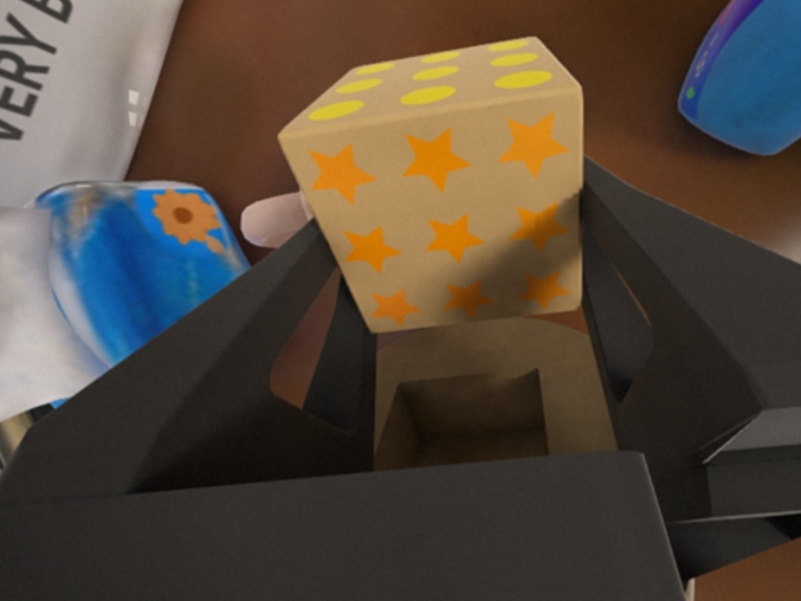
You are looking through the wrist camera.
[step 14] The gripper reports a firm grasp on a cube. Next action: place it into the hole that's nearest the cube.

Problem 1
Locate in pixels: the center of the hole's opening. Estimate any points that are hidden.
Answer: (459, 438)

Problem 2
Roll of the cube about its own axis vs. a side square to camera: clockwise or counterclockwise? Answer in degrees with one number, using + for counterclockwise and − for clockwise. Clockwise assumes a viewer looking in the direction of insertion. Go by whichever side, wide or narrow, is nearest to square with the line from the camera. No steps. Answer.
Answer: -7

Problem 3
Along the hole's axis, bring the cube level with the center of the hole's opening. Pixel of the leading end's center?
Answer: (502, 388)

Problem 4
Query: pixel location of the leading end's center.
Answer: (473, 256)

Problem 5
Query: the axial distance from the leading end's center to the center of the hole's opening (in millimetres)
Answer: 54.3 mm

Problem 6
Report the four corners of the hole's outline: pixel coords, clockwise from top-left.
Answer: (398, 382), (538, 367), (558, 529), (345, 540)

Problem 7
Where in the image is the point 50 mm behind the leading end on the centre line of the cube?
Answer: (439, 93)

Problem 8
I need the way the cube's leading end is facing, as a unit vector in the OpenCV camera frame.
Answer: [0.15, 0.80, 0.57]

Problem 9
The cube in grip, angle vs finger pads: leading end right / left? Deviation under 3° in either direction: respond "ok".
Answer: ok

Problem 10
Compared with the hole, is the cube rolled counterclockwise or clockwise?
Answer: Counterclockwise

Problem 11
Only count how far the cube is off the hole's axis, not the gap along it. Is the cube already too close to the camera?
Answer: No

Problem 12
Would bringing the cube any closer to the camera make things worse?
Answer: No

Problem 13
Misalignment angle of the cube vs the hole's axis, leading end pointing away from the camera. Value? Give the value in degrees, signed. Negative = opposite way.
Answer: 13

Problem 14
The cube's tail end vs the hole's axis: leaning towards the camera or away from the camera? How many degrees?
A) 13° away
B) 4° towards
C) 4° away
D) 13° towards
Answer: D
